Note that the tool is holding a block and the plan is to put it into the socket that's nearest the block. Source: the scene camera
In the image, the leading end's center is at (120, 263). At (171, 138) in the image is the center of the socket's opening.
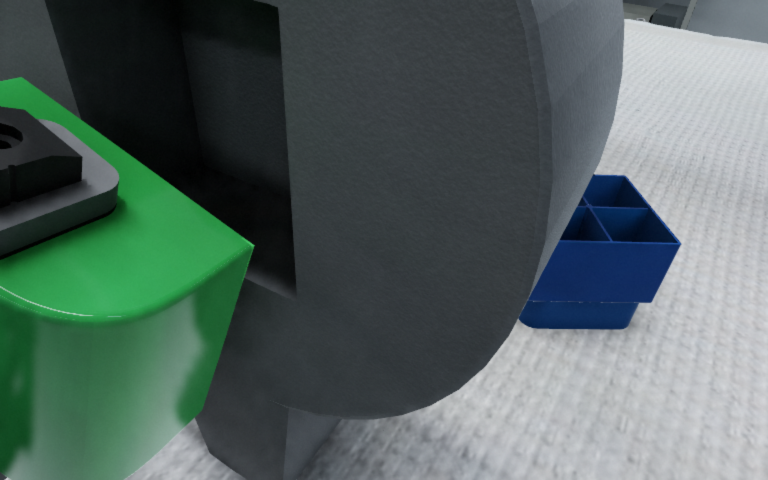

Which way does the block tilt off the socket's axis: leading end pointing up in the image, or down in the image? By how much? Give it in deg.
2° down

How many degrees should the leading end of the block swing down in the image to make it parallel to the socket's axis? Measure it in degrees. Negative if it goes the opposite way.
-2

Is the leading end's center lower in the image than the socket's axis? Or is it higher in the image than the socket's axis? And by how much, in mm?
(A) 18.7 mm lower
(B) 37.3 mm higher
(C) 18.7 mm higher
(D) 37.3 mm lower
A

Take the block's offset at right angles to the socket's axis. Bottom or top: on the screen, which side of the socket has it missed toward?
bottom

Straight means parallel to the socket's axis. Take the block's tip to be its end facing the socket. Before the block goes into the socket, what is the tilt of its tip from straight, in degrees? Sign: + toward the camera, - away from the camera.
-6°

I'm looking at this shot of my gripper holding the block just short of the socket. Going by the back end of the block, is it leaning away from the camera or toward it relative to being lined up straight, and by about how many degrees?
Toward the camera, 6°

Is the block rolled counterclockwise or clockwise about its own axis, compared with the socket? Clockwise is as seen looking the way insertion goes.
Clockwise

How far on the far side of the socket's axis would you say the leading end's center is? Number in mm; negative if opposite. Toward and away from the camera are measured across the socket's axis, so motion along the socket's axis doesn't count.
22.7

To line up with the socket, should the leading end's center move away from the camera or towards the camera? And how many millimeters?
22.7 mm towards

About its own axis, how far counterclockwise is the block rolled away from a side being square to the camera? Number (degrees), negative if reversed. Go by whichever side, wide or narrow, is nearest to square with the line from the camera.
33

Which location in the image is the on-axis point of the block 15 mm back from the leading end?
(61, 296)

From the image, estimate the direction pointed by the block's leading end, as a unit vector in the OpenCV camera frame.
[0.44, -0.44, 0.79]

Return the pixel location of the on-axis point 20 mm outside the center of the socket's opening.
(89, 175)

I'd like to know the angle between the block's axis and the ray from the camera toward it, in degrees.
61

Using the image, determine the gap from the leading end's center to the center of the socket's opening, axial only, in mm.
15.2

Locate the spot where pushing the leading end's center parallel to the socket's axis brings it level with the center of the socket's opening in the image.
(170, 232)

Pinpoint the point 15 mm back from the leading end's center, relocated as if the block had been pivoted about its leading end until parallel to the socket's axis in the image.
(60, 300)
